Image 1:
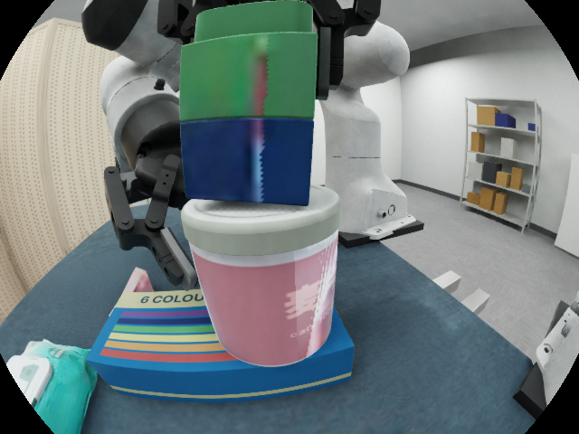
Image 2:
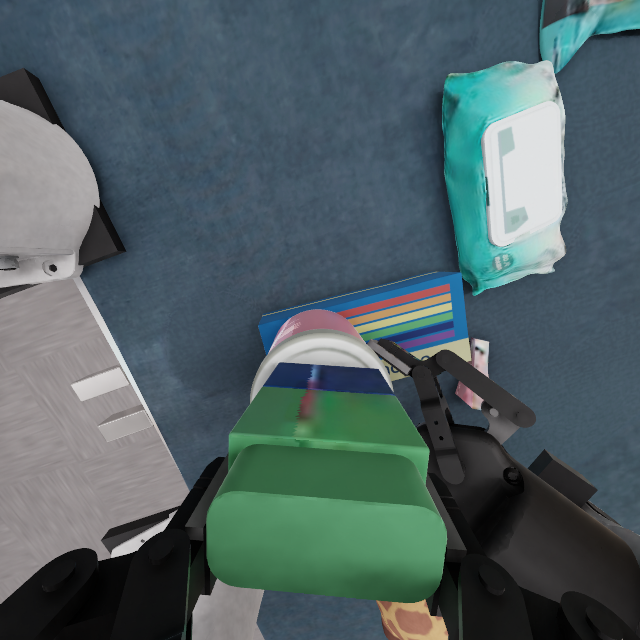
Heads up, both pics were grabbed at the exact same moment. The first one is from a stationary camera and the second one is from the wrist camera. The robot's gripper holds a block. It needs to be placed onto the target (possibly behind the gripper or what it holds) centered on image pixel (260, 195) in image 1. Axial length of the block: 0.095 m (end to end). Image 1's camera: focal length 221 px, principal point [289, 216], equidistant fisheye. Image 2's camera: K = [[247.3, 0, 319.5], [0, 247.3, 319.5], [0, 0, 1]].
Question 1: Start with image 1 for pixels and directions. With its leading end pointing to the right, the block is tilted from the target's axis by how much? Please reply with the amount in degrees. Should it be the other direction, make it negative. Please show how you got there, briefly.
Leading end at [257, 184]
50 mm back along its center line: [258, 97]
If it were straight, that would be at [252, 99]
The difference has a component of 5.4 px to the right
At about 1.81 px/mm, that's 5.4 / 1.81 = 3.0 mm
Its rear end leans asin(3.0 / 50) = 3° that way, so its leading end points to the left
Answer: -3

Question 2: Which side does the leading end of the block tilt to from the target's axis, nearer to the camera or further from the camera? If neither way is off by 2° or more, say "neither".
Further

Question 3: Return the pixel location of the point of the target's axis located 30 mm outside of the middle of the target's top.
[256, 144]

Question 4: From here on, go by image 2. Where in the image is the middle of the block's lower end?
[325, 412]

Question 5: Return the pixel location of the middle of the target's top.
[323, 405]

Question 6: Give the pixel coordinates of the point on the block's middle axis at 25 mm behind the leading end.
[324, 436]

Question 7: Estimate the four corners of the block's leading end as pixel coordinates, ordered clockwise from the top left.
[278, 361], [379, 368], [370, 461], [275, 454]

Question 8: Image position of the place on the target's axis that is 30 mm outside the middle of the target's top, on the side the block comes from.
[326, 436]

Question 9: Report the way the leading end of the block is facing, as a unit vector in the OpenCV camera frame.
[0.04, -0.12, 0.99]

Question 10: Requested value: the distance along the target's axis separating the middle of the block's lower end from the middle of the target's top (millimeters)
6.8

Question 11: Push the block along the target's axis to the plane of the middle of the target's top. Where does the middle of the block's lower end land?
[324, 406]

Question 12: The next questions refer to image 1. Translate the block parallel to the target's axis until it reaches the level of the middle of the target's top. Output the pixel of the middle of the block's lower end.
[258, 195]
